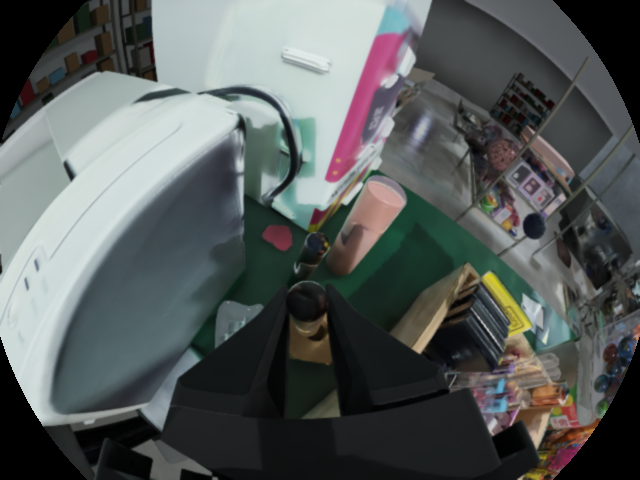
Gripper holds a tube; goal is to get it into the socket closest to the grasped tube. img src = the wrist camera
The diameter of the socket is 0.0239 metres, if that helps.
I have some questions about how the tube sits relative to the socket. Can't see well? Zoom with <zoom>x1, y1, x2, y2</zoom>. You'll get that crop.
<zoom>260, 290, 360, 390</zoom>
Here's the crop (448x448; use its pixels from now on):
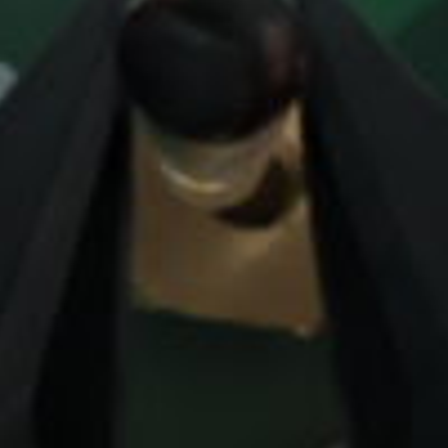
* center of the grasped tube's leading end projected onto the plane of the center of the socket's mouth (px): [197, 175]
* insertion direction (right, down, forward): [-0.20, 0.50, 0.84]
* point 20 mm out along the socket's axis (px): [271, 160]
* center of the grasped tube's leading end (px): [212, 158]
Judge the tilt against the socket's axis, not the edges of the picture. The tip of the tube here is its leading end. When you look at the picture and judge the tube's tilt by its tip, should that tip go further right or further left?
The tip should go further left.
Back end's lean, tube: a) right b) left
b
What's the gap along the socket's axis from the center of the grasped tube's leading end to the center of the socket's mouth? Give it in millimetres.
Hard to tell from nearly end-on: roughly 9 to 33 mm. A side view would settle it.
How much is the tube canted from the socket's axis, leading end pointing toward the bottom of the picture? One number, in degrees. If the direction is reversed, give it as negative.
-3
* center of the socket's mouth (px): [251, 175]
